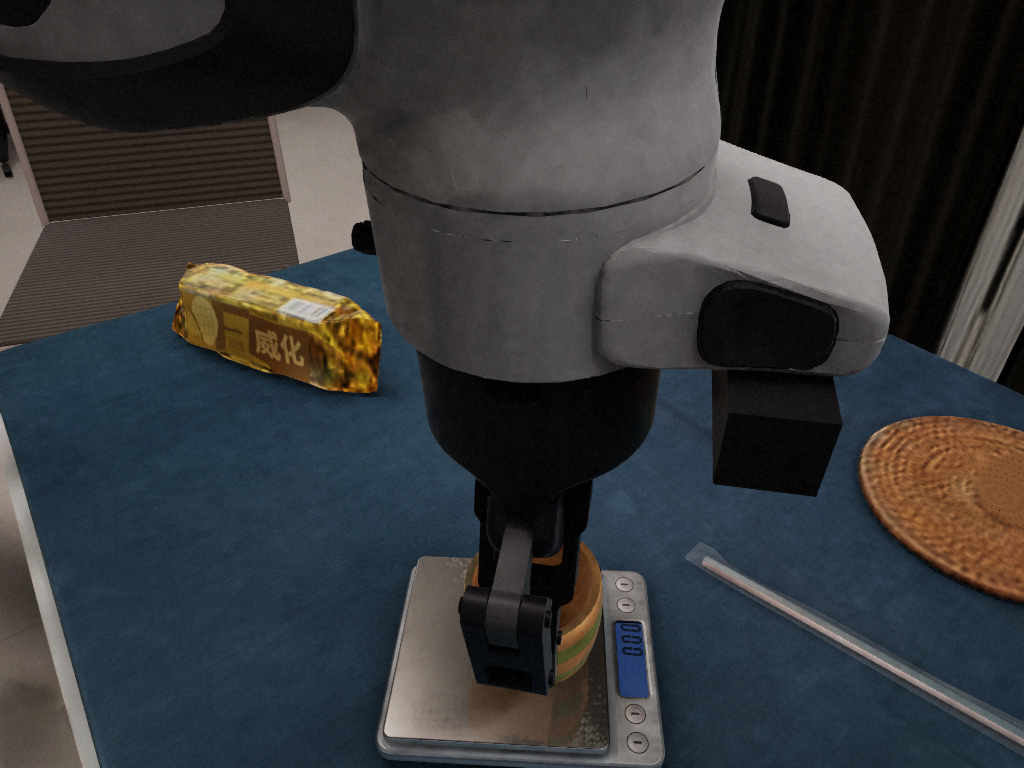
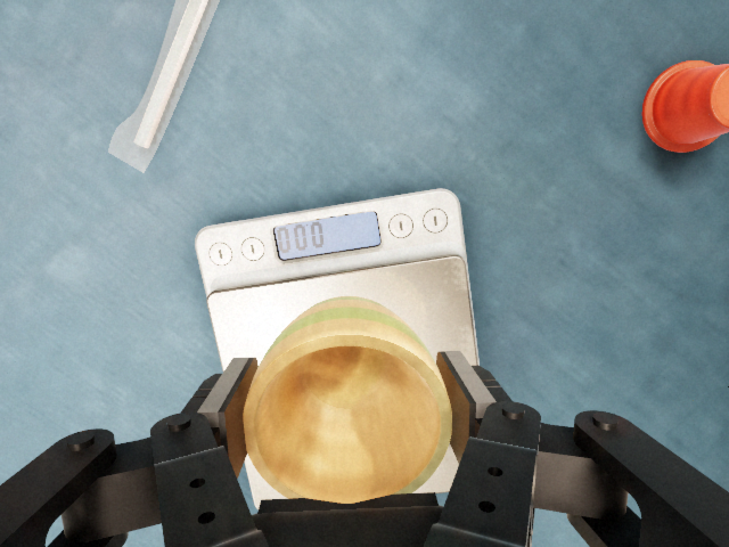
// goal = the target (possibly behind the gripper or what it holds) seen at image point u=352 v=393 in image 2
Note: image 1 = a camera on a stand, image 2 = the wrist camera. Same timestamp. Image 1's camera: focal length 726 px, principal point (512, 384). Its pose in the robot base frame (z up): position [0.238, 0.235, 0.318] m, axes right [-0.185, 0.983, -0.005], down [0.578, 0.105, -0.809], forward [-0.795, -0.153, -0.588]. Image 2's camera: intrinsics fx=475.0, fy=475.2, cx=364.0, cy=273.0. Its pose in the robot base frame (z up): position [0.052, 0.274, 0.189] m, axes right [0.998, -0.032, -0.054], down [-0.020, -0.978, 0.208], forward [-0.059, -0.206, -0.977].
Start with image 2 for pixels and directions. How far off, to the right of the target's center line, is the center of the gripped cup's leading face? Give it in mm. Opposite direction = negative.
-5

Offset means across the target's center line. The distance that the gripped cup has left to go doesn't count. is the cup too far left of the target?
yes

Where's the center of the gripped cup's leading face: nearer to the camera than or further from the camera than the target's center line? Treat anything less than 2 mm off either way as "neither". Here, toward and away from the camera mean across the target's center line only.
Nearer

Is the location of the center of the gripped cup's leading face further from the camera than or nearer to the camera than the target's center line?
Nearer

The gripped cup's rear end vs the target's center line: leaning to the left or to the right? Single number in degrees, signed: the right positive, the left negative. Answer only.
+6

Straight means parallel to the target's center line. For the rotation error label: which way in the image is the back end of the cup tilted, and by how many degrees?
Right, 6°

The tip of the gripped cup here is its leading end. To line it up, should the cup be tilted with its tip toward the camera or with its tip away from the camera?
Tilt it 4° with its tip away from the camera.

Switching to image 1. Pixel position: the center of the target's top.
(502, 640)

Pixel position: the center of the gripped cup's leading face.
(541, 637)

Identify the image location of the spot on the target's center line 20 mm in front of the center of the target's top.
(502, 614)

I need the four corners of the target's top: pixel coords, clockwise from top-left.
(418, 554), (601, 562), (611, 750), (379, 738)

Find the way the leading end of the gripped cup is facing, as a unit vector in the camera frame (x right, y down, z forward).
[0.12, 0.76, 0.64]

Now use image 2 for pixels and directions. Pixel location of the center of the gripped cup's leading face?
(347, 355)

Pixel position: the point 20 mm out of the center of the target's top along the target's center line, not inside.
(348, 419)

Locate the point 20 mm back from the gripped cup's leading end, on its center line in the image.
(348, 383)

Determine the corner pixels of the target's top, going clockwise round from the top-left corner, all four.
(202, 292), (465, 253), (494, 488), (255, 514)

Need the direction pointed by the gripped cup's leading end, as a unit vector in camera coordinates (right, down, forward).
[-0.04, -0.30, 0.95]

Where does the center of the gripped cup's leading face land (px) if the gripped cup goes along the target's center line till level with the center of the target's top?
(349, 349)

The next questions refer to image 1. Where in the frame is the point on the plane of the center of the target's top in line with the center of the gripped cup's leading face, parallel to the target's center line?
(541, 645)

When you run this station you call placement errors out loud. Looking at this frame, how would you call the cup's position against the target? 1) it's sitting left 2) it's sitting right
2

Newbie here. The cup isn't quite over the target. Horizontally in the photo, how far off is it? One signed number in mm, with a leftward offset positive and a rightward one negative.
-18 mm
